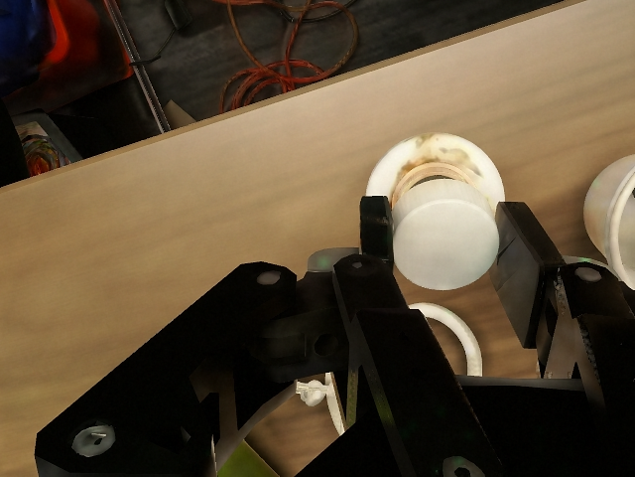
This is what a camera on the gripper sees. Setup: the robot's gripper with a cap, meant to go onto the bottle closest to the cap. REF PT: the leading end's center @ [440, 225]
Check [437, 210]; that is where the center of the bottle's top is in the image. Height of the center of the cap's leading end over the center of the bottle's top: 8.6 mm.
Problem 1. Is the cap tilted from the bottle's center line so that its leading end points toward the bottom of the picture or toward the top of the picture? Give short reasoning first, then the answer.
Leading end at [440, 225]
10 mm back along its center line: [444, 245]
If it were straight, that would be at [441, 230]
The difference has a component of 14.9 px toward the bottom of the picture
At about 4.0 px/mm, that's 14.9 / 4.0 = 3.7 mm
Its back end leans asin(3.7 / 10) = 22° that way, so its leading end points toward the top of the picture
Answer: Up
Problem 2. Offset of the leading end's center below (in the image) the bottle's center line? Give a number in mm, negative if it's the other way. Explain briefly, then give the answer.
Leading end at [440, 225], bottle at [437, 210]
Gap along the axis ≈ 8.6 mm
Pushed straight on, it lands at [438, 221]
Its miss has a component of 10.9 px toward the bottom of the picture
Scale that way ≈ 3.63 px/mm
Offset = 10.9 / 3.63 = 3.0 mm
Answer: 3.0
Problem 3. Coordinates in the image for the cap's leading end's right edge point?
[493, 224]
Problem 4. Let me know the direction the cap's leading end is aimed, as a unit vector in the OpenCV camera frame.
[0.05, -0.51, 0.86]
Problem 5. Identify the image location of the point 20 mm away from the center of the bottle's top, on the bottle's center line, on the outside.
[440, 219]
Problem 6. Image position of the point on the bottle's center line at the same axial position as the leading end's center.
[438, 213]
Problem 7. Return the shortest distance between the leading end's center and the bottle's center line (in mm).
3.0
